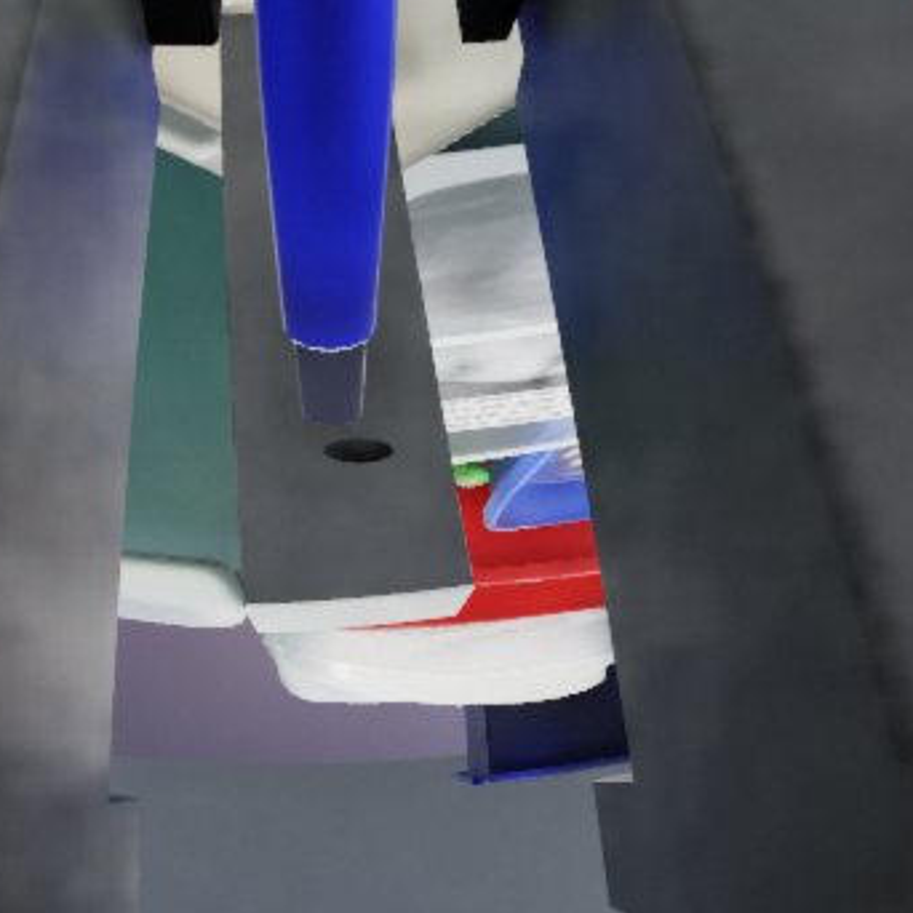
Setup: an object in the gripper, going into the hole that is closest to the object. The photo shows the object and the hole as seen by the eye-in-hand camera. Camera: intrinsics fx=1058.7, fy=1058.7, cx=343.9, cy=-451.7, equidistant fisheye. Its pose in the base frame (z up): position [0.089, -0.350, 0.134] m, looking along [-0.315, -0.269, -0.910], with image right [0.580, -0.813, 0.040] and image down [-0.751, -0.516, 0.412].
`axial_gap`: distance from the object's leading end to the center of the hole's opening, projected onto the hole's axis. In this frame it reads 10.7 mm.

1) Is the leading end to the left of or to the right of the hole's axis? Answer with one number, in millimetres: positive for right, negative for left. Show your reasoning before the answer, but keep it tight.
Leading end at (331, 423), hole at (358, 450)
Gap along the axis ≈ 10.7 mm
Pushed straight in, it lands at (332, 447)
Its miss has a component of 26.4 px left
Scale that way ≈ 7.93 px/mm
Offset = 26.4 / 7.93 = 3.3 mm
Final answer: -3.3

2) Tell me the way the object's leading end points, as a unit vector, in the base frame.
[-0.79, -0.56, 0.24]

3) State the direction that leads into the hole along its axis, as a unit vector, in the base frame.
[-0.81, -0.58, 0.00]

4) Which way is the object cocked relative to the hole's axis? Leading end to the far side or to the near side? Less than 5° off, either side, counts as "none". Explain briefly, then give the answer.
If it were straight, the object would be seen about 18° from end-on
It's seen about 32° from end-on
Its tail end leans 32 - 18 = 14° to the far side, so its leading end points to the near side
Final answer: near side

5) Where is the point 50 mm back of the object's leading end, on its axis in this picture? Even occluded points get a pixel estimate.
(327, 144)

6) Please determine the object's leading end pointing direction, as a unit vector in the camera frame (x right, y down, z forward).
[0.00, 0.98, 0.18]

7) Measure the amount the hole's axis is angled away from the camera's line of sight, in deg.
17°
